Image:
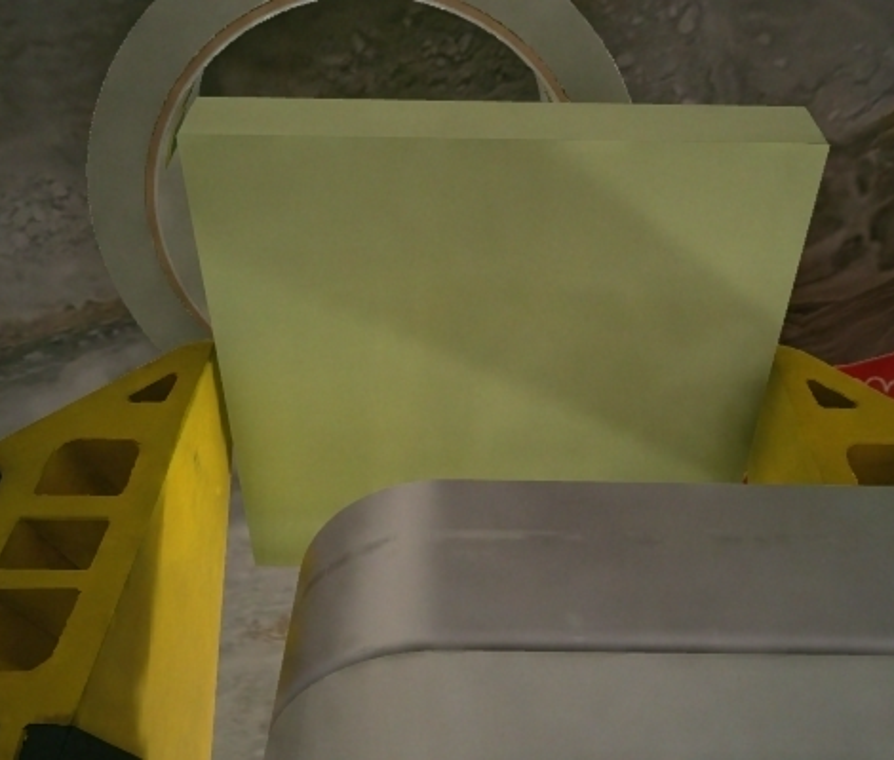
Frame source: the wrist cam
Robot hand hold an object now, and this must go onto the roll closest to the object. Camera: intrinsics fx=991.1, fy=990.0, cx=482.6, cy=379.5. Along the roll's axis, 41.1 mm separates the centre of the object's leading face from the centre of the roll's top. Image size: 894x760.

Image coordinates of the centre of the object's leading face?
(494, 341)

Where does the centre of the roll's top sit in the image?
(375, 215)

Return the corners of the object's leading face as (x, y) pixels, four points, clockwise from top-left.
(195, 95), (805, 106), (707, 516), (266, 512)

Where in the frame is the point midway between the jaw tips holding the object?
(494, 358)

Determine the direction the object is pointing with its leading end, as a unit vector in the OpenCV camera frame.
[-0.01, -0.63, 0.77]

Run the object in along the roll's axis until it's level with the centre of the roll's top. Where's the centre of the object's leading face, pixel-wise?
(469, 231)

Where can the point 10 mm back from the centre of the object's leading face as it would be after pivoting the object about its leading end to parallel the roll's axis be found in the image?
(501, 376)

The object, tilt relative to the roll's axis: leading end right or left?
right

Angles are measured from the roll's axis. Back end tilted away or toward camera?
away

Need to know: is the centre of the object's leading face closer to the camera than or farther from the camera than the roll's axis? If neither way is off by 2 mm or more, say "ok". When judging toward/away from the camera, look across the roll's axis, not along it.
farther

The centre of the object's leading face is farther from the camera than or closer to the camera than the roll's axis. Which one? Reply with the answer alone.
farther
